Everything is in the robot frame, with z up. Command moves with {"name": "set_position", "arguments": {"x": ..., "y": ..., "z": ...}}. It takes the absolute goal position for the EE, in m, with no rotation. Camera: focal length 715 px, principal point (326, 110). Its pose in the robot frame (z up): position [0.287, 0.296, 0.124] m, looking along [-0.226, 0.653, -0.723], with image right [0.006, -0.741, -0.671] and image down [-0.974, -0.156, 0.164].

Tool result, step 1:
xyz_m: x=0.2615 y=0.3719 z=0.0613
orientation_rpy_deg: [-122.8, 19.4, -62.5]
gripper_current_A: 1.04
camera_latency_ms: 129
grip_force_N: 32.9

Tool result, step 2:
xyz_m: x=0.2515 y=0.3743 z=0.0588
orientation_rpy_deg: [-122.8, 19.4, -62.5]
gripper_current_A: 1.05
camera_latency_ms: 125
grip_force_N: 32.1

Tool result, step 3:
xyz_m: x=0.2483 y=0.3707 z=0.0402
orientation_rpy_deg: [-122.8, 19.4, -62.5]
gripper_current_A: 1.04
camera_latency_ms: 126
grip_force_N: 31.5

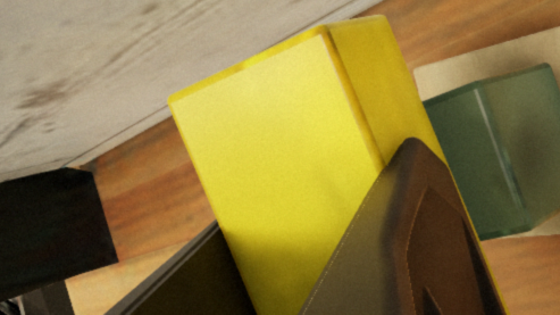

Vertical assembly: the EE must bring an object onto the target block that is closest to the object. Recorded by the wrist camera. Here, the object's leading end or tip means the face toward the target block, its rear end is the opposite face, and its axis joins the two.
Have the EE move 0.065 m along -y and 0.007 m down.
{"name": "set_position", "arguments": {"x": 0.2483, "y": 0.3057, "z": 0.0332}}
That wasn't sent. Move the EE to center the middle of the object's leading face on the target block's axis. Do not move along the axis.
{"name": "set_position", "arguments": {"x": 0.2499, "y": 0.3670, "z": 0.0402}}
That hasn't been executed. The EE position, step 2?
x=0.2515 y=0.3743 z=0.0588
